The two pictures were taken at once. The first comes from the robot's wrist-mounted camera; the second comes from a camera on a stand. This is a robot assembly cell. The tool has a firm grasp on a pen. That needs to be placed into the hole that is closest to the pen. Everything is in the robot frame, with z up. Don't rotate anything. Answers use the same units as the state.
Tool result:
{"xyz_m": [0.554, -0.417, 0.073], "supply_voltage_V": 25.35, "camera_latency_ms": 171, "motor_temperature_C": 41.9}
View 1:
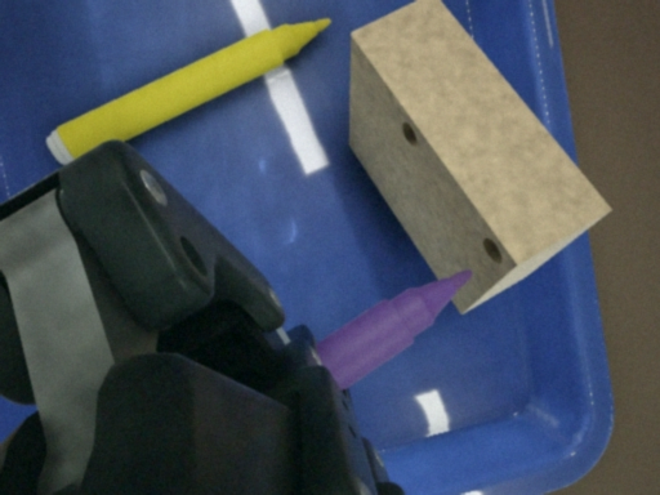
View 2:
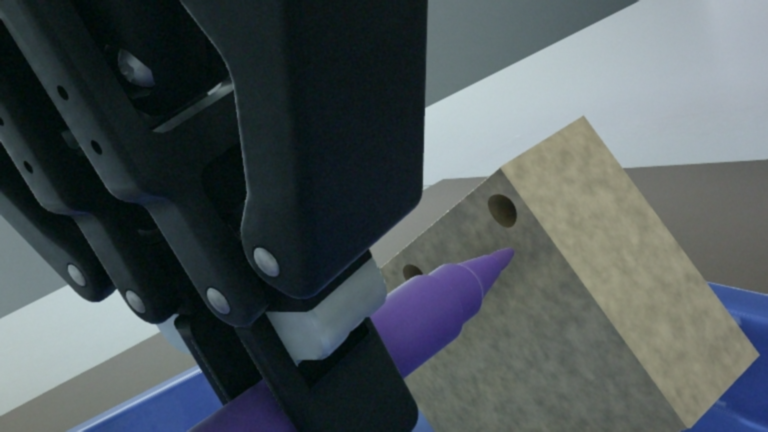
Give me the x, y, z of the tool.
[0.554, -0.417, 0.073]
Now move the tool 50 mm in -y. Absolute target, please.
[0.554, -0.467, 0.073]
